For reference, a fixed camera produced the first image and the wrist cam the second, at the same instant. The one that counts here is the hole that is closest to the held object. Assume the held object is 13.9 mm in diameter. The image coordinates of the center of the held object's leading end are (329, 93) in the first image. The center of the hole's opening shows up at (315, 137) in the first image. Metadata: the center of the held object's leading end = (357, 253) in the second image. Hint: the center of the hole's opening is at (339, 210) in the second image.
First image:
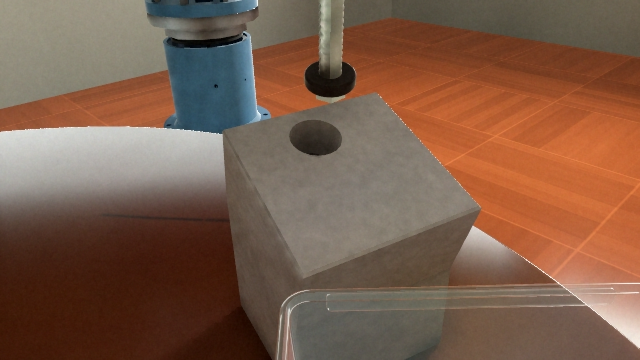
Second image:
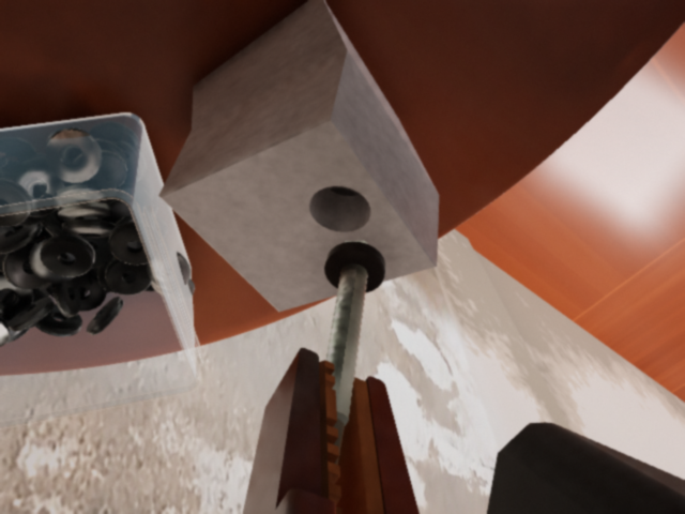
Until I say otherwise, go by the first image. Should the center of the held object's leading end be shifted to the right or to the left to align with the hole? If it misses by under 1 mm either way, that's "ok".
left

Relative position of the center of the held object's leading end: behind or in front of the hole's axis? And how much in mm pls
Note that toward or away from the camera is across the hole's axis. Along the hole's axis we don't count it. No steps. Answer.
5.7 mm behind

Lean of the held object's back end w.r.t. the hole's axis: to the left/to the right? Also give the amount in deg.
6 degrees left

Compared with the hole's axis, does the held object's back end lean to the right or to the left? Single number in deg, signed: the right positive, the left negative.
-6
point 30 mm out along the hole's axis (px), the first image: (327, 44)
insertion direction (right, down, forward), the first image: [-0.10, 0.68, 0.73]
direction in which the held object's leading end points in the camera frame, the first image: [0.00, 0.70, 0.72]
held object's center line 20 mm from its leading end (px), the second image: (348, 316)
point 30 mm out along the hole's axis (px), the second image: (321, 307)
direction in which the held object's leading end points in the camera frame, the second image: [0.12, -0.67, 0.73]
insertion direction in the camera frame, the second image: [0.13, -0.74, 0.66]
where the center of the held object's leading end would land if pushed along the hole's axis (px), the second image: (362, 219)
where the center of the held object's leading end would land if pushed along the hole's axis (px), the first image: (325, 125)
